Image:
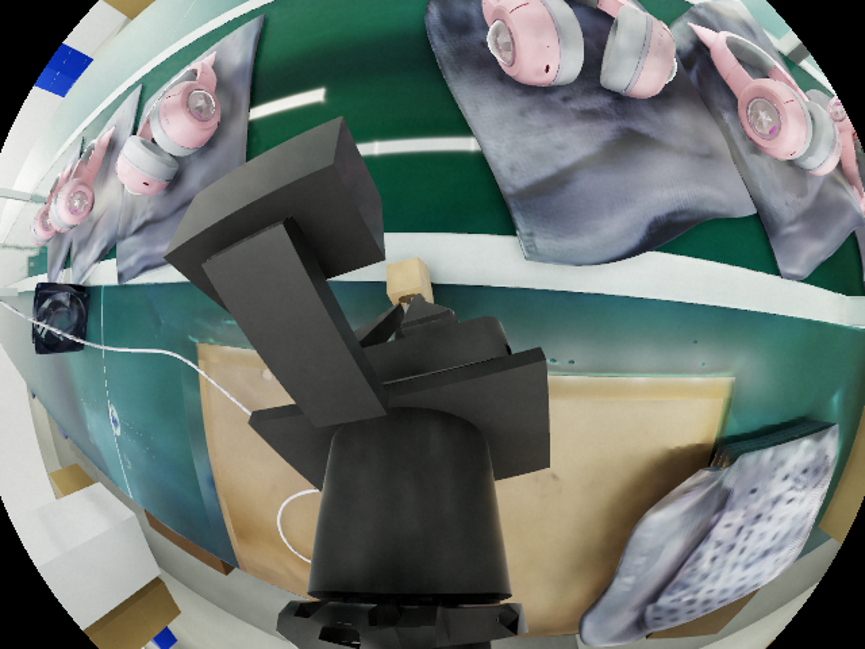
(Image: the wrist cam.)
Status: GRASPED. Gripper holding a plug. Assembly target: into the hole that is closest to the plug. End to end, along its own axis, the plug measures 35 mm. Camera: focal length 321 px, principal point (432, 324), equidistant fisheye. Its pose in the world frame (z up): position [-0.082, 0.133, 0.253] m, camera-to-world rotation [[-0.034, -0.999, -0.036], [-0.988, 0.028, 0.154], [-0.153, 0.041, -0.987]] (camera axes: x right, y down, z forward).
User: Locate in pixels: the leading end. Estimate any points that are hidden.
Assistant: (412, 299)

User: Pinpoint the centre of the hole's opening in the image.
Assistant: (408, 298)

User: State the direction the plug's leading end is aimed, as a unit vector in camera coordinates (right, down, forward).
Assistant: [-0.11, -0.76, 0.64]

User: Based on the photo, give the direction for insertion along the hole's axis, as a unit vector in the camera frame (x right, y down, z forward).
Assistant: [-0.11, -0.83, 0.55]

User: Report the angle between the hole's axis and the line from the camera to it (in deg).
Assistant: 51°

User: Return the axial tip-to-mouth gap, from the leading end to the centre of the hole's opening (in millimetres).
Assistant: 4 mm

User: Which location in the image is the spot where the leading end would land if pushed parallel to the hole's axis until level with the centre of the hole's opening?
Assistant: (412, 294)

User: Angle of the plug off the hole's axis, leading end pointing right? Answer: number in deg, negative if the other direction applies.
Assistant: 0

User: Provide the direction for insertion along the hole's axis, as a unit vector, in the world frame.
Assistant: [0.81, 0.17, -0.56]

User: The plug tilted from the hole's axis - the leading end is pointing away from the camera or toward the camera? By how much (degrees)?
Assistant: Away, 7°

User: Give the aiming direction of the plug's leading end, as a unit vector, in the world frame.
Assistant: [0.74, 0.18, -0.65]

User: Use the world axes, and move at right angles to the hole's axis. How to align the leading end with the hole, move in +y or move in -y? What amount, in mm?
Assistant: +y, 3 mm

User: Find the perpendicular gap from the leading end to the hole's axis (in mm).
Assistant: 4 mm

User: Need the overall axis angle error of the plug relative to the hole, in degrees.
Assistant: 7°
